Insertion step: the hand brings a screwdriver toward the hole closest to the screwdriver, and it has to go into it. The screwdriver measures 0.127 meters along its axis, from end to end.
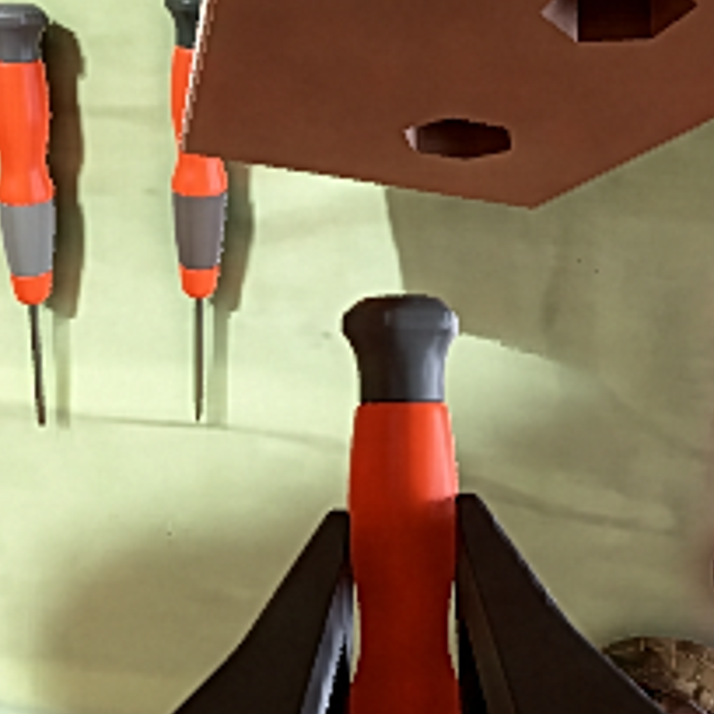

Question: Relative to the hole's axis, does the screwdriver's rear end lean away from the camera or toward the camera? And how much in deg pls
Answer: away, 1°
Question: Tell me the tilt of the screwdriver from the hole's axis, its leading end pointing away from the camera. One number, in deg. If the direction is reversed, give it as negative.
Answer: -1
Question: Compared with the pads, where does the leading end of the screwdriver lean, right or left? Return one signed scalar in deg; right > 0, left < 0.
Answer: 0
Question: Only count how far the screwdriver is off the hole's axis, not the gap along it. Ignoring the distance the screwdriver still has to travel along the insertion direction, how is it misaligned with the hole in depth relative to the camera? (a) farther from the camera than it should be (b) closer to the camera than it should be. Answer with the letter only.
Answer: b
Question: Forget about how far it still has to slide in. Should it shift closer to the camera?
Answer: No
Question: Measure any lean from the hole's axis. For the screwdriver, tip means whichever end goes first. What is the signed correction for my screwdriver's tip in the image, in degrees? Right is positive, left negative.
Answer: 4°
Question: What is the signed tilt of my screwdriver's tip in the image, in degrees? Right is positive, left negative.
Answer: -4°
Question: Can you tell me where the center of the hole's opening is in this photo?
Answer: (458, 140)
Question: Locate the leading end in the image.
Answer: (400, 298)
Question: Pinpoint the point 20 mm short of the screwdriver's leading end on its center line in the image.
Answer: (402, 443)
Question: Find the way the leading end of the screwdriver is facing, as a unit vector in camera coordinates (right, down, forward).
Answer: [-0.01, -0.96, 0.29]
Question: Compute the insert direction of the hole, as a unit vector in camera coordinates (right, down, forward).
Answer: [0.06, -0.95, 0.30]
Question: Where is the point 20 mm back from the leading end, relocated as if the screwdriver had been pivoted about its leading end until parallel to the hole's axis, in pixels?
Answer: (391, 443)
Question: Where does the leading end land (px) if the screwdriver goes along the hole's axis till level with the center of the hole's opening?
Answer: (411, 114)
